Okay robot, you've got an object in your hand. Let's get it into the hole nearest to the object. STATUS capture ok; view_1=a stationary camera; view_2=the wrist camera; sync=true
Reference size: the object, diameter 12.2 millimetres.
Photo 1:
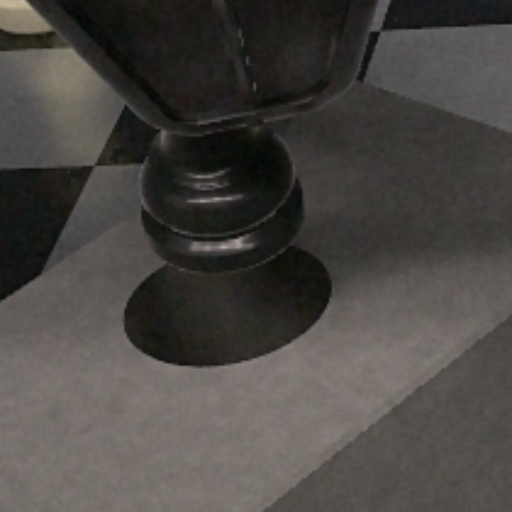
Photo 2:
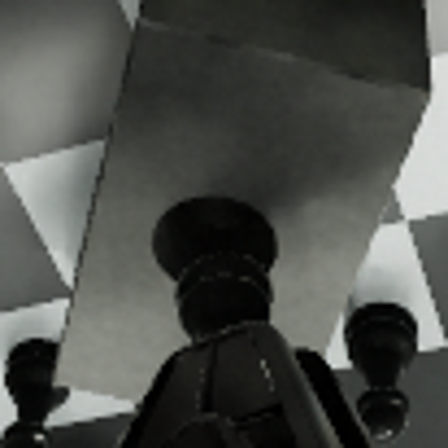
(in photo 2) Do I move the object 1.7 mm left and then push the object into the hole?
No. Tilt the object's back end 5 degrees left and 3 degrees closer to the camera, pivoting on its leading end. Then make that move, and slide it straight in.
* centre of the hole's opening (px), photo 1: (227, 301)
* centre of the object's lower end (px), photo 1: (225, 224)
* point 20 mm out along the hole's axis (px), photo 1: (175, 80)
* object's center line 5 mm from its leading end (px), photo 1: (216, 172)
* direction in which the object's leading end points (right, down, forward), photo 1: [0.13, 0.75, 0.65]
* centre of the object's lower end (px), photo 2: (223, 286)
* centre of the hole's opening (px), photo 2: (214, 246)
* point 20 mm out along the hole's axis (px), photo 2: (202, 352)
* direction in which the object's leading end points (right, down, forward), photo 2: [-0.04, -0.74, 0.67]
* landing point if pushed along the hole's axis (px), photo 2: (227, 247)
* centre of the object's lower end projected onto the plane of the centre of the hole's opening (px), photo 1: (244, 306)
